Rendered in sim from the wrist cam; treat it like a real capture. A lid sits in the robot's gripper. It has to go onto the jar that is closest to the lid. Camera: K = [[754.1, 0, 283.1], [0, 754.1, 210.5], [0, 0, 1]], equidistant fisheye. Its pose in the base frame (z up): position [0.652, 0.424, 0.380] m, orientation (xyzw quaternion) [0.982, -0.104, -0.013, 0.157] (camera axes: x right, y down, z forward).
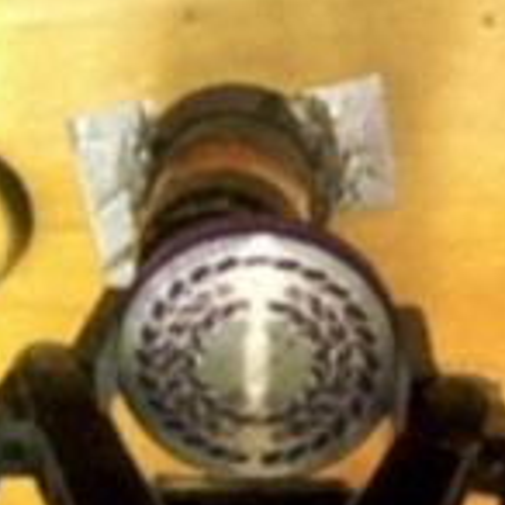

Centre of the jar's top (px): (215, 287)
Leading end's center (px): (257, 349)
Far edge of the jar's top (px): (207, 359)
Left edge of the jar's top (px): (133, 276)

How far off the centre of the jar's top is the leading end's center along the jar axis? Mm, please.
Unclear from this far: roughly 68 to 96 mm. A closer look would help.
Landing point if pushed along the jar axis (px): (264, 221)
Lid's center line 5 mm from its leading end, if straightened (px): (257, 359)

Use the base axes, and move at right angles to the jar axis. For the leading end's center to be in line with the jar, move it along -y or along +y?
-y

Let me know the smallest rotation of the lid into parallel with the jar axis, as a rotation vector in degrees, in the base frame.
[1, -1, 0]

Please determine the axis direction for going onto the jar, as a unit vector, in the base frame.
[0.00, 0.00, -1.00]

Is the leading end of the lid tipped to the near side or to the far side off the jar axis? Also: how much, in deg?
Far side, 2 degrees

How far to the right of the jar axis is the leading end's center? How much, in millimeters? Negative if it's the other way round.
14

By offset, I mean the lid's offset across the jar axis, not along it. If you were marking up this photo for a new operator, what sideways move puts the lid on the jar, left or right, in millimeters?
Left, 14 mm

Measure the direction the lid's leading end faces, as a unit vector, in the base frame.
[-0.01, -0.03, -1.00]

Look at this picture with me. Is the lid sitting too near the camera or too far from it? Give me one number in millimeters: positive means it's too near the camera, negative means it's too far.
+27 mm

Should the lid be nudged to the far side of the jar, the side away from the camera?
Yes
